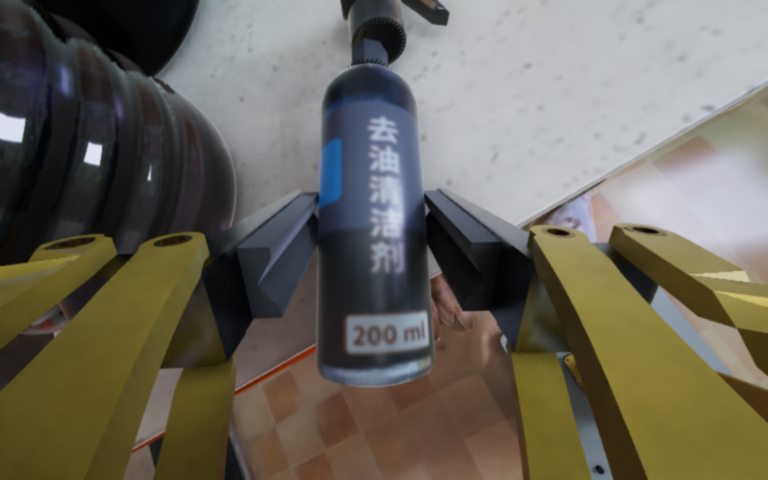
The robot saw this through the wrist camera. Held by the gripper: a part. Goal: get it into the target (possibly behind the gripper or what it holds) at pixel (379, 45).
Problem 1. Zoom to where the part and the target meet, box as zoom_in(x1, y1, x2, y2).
zoom_in(220, 0, 430, 210)
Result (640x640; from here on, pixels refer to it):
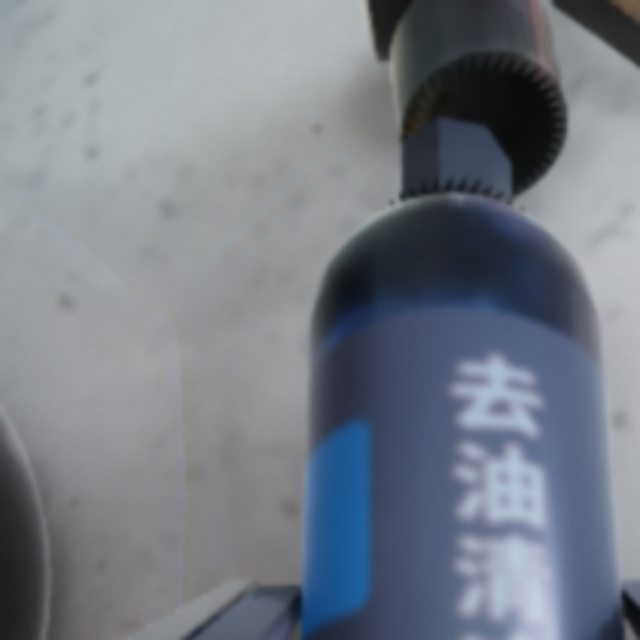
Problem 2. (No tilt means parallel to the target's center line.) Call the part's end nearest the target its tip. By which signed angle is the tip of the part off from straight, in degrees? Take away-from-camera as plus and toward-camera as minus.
+2.8°
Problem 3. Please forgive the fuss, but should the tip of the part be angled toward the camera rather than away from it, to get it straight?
Yes
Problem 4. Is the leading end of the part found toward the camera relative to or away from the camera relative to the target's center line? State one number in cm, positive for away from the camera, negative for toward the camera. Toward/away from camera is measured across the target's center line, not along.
0.23
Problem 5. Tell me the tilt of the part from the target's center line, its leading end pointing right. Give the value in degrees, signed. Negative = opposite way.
6.1
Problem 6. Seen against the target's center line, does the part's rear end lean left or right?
Left
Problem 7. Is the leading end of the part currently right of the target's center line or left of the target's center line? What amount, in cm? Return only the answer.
0.66 cm left
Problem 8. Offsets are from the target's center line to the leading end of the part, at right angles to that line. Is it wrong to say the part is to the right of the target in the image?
Yes
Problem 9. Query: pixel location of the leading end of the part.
(452, 172)
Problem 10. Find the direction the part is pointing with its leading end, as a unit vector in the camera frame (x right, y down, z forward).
[-0.03, -0.98, 0.20]
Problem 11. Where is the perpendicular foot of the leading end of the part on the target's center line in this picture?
(487, 153)
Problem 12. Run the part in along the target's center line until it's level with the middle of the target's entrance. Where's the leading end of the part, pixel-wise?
(450, 156)
